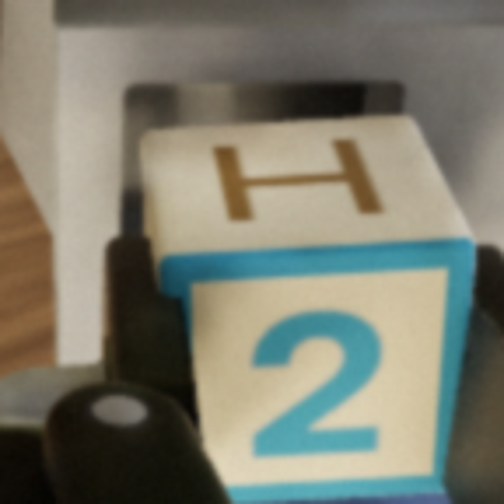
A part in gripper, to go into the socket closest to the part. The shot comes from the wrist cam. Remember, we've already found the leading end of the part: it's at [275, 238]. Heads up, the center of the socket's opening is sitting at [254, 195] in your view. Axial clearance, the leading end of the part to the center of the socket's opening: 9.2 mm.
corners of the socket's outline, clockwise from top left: [124, 83], [407, 81], [370, 294], [117, 297]
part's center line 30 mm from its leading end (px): [314, 380]
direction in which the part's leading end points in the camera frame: [-0.02, -0.50, 0.86]
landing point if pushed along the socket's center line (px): [266, 190]
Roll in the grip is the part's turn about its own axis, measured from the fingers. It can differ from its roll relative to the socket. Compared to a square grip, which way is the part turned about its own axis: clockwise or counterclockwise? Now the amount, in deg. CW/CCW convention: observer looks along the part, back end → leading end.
counterclockwise, 5.7 degrees
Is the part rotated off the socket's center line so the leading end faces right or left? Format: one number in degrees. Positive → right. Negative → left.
-2.2
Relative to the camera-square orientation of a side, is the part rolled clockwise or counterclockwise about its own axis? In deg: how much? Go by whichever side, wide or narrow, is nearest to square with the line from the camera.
clockwise, 13.9 degrees
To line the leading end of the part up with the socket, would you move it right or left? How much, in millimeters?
left, 1.5 mm
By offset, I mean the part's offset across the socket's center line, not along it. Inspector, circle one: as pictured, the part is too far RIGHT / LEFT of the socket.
Right
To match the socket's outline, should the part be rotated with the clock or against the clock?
with
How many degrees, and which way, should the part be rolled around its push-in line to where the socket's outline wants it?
3.2° clockwise.
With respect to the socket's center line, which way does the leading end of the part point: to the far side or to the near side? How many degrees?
far side, 10.6 degrees
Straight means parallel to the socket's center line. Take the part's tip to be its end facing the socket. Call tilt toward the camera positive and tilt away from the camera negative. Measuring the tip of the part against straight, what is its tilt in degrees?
-10.6°
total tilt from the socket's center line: 10.9 degrees
